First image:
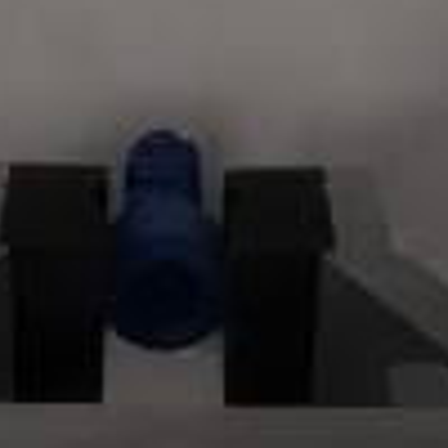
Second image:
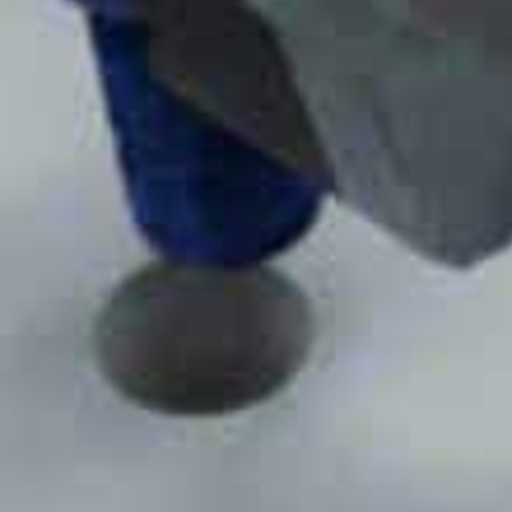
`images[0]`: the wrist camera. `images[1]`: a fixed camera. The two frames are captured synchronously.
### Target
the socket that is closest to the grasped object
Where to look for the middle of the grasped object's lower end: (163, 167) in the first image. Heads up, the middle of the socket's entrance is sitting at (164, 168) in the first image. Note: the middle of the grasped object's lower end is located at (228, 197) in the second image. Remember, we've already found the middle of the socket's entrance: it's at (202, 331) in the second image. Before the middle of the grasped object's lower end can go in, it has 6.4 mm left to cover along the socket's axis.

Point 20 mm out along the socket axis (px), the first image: (155, 227)
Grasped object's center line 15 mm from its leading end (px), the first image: (164, 228)
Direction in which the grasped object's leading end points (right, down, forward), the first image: [-0.02, -0.31, 0.95]
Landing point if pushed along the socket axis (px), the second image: (240, 302)
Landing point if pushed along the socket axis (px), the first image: (166, 150)

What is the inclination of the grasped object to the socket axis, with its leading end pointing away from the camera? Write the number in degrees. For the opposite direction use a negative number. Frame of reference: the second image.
+7.2

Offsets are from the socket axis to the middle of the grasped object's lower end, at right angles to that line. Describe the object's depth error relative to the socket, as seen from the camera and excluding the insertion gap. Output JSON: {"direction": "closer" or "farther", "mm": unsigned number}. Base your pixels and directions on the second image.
{"direction": "farther", "mm": 1.4}

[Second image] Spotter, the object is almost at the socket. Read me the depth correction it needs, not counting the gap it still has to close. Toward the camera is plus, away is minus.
+1.4 mm
